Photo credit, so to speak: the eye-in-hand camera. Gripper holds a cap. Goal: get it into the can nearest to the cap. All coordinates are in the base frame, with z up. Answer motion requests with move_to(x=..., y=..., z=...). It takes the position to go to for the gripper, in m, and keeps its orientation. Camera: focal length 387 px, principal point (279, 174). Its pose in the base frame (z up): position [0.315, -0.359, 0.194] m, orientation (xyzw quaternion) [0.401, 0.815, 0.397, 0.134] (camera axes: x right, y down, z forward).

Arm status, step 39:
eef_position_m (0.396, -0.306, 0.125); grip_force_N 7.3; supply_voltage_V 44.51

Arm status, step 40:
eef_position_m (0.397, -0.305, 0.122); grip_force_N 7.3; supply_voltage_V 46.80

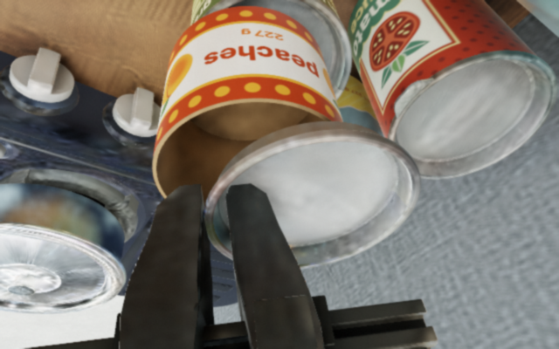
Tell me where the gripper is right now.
(0.397, -0.305, 0.122)

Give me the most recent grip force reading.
7.3 N

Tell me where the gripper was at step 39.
(0.396, -0.306, 0.125)
